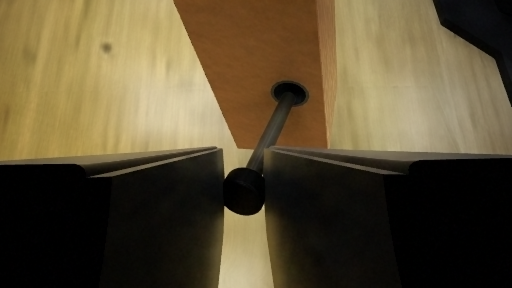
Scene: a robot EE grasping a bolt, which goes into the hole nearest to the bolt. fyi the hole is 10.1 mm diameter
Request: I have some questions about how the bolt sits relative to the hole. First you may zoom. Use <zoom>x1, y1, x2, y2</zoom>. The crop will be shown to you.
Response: <zoom>190, 50, 340, 200</zoom>
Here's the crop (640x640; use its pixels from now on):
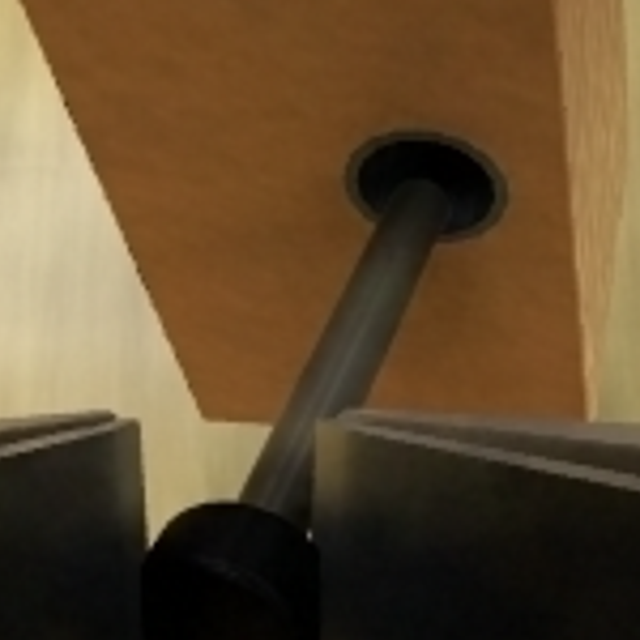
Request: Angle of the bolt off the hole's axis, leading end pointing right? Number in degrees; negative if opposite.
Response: 7
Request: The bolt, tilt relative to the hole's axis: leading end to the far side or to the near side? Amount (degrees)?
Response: Far side, 20°
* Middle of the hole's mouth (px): x=425, y=188
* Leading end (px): x=423, y=198
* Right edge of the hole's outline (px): x=494, y=203
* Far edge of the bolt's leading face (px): x=416, y=222
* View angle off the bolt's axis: 30°
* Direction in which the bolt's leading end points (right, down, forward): [0.29, -0.56, 0.77]
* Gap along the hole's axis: 1.1 mm
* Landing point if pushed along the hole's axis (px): x=425, y=186
